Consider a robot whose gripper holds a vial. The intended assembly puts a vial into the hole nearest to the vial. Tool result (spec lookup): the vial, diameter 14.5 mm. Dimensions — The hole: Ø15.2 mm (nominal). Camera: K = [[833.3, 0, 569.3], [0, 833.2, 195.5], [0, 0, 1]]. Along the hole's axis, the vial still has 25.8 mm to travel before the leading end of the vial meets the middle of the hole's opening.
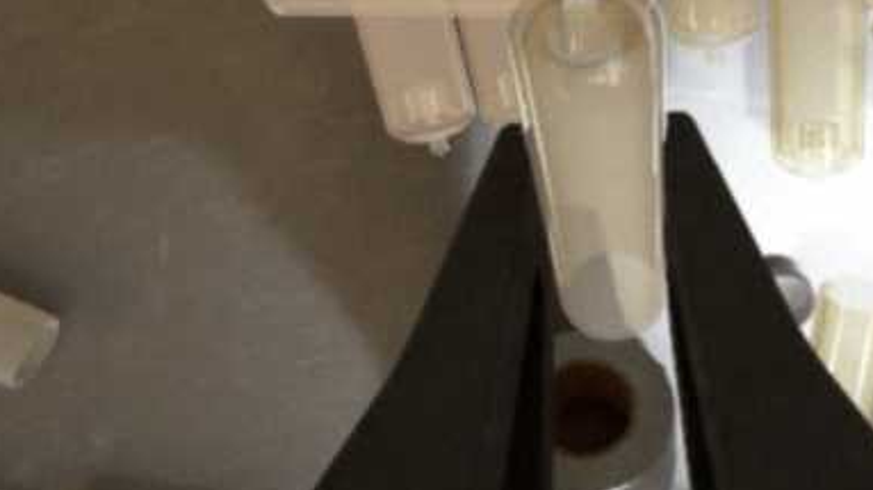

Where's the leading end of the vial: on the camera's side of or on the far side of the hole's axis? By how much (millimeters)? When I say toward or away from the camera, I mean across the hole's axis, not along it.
3 mm to the far side
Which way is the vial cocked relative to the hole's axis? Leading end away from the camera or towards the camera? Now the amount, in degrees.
4° away
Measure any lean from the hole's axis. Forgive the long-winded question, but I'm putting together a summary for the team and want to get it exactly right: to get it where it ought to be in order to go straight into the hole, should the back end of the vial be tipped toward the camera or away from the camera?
Away
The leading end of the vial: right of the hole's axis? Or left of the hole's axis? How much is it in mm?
7 mm right
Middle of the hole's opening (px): (584, 406)
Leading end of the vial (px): (613, 292)
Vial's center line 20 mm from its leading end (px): (604, 209)
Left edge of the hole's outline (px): (536, 414)
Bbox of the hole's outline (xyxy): [536, 363, 633, 453]
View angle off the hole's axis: 26°
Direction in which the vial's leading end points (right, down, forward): [0.10, 0.57, 0.81]
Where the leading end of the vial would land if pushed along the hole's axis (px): (623, 380)
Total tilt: 4°
